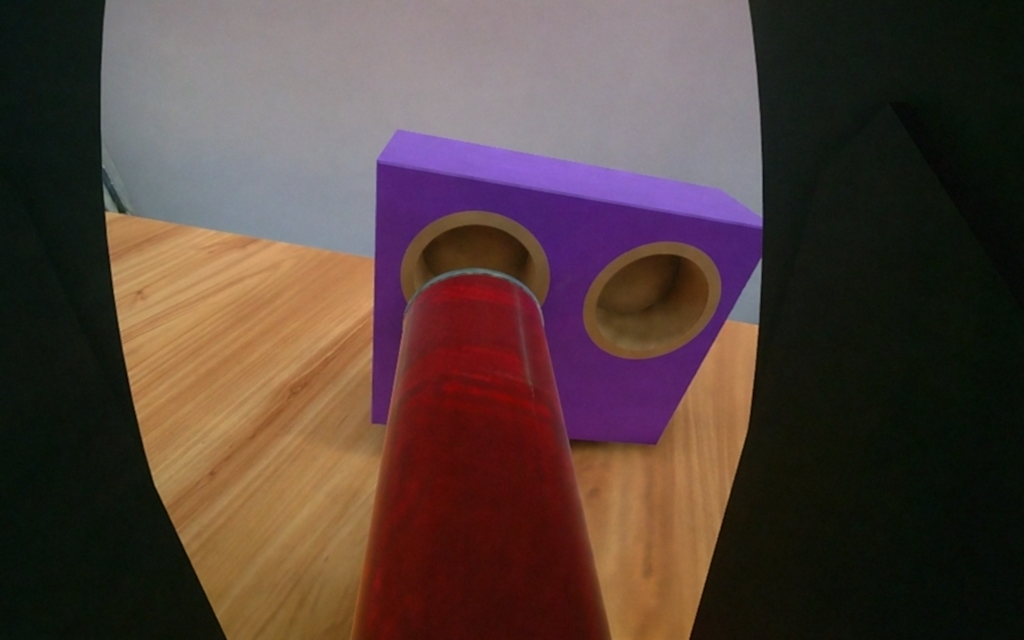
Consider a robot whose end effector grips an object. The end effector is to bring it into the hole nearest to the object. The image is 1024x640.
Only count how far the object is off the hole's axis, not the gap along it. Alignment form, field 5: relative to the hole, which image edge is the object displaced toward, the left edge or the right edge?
Left edge
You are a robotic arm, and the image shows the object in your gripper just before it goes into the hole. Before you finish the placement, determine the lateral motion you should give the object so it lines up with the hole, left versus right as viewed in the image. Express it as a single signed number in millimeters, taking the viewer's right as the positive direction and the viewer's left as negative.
+1 mm
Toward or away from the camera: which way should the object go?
Toward the camera
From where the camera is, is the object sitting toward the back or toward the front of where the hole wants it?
back
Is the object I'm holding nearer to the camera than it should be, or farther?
It's farther than it should be.
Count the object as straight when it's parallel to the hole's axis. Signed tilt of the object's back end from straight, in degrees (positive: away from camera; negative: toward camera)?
+4°
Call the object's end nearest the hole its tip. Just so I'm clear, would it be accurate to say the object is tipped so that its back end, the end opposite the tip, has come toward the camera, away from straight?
No
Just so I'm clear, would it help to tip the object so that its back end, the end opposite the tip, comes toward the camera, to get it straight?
Yes
